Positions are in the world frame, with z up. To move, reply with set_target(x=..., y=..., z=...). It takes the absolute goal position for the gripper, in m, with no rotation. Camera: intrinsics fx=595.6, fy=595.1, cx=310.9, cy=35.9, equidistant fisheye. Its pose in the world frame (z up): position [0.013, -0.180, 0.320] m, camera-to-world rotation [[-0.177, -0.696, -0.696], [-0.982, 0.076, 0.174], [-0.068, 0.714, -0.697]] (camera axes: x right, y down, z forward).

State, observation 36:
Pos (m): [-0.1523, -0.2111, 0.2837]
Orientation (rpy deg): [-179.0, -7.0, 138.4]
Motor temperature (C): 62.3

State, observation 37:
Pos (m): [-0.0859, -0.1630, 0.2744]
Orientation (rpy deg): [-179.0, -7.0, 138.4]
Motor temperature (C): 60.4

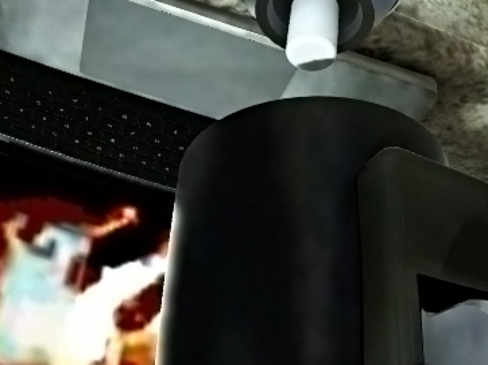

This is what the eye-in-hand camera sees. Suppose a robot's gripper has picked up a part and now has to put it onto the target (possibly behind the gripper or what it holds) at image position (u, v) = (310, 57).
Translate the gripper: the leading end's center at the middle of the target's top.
set_target(x=-0.0886, y=-0.1593, z=0.2379)

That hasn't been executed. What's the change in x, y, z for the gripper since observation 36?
[0.0664, 0.0481, -0.0093]
